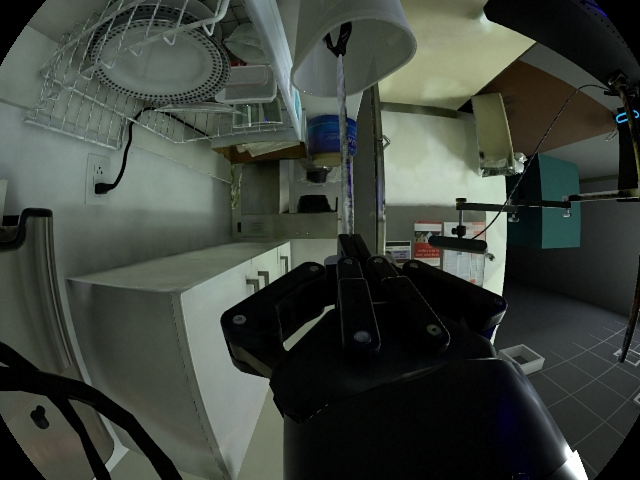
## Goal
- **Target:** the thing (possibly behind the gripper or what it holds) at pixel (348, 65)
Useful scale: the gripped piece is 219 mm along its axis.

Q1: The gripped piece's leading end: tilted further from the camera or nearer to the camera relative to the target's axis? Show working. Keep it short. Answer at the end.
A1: If it were straight, the gripped piece would be seen about 52° from end-on
It's seen about 39° from end-on
Its back end leans 52 - 39 = 13° nearer to the camera, so its leading end points further from the camera
Answer: Further
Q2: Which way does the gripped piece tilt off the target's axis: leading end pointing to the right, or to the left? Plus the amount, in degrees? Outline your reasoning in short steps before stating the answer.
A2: Leading end at (339, 55)
50 mm back along its center line: (342, 88)
If it were straight, that would be at (341, 94)
The difference has a component of 0.9 px to the right
At about 1.08 px/mm, that's 0.9 / 1.08 = 0.8 mm
Its back end leans asin(0.8 / 50) = 1° that way, so its leading end points to the left
Answer: 1 degree left
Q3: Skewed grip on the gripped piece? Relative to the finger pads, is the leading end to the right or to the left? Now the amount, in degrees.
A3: 0 degrees
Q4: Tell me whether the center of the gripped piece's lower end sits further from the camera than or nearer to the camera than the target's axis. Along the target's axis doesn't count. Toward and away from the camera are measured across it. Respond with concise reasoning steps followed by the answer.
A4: Leading end at (339, 55), target at (348, 65)
Gap along the axis ≈ 0.8 mm
Pushed straight in, it lands at (339, 54)
Its miss has a component of 10.8 px nearer to the camera
Scale that way ≈ 0.53 px/mm
Offset = 10.8 / 0.53 = 20.4 mm
Answer: Nearer
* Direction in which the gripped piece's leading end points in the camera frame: [0.00, -0.99, 0.16]
